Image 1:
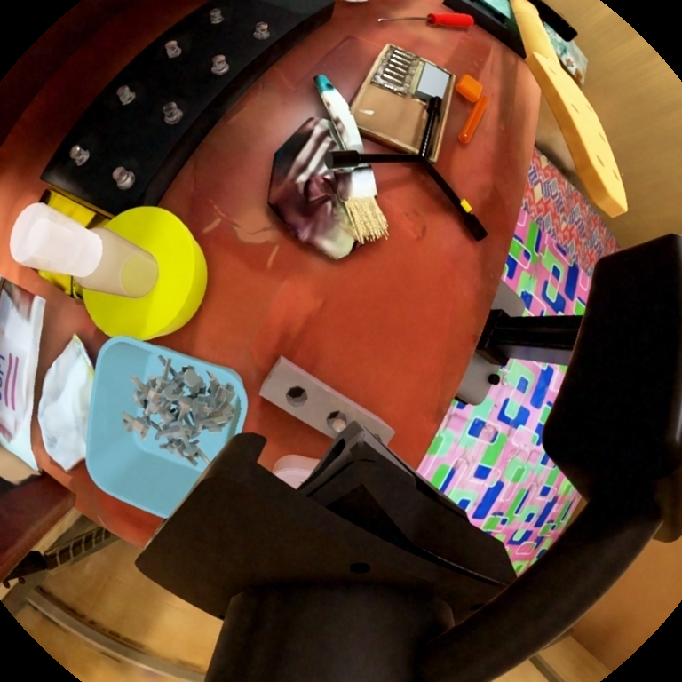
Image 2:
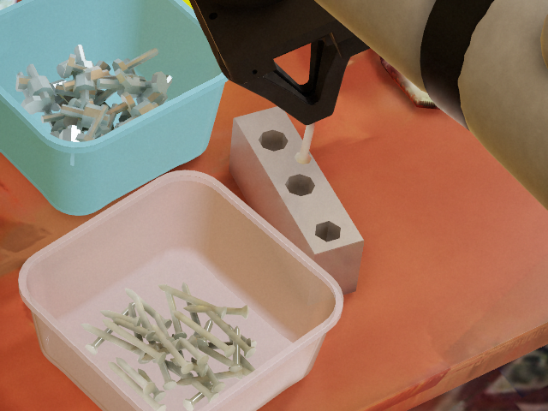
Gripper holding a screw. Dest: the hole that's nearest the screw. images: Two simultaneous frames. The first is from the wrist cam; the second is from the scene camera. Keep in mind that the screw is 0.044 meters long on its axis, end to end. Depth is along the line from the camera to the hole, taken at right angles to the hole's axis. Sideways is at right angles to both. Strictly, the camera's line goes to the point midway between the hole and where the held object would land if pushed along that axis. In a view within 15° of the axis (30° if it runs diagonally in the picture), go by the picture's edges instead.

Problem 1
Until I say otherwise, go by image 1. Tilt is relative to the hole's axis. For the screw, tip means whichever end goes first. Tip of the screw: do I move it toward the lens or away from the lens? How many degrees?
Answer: Toward the lens, 6°
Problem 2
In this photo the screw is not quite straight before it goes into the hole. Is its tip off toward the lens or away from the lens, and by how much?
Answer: Away from the lens, 6°
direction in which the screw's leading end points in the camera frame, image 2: [-0.17, 0.73, 0.66]
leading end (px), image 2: (302, 160)
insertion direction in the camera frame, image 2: [-0.08, 0.67, 0.74]
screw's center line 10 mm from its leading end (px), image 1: (342, 428)
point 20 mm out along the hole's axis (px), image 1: (342, 430)
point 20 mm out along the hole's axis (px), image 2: (303, 156)
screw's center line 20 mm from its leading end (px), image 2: (310, 127)
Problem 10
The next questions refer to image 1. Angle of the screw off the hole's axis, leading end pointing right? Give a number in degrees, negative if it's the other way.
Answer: -5
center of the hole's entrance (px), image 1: (336, 420)
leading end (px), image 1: (338, 424)
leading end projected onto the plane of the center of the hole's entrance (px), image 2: (299, 181)
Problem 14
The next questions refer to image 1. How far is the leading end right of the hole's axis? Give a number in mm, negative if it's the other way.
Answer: -0.3
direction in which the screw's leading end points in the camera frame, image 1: [-0.22, 0.08, 0.97]
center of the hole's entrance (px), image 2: (300, 185)
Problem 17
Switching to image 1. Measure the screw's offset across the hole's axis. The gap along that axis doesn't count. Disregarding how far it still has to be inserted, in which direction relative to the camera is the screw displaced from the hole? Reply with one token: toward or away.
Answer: toward
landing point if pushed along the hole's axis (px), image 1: (334, 417)
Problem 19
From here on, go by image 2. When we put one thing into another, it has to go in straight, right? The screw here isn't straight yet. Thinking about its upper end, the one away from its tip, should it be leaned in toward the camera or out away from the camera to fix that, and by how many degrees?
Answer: In toward the camera, 6 degrees.
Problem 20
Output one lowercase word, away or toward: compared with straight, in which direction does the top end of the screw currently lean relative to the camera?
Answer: away
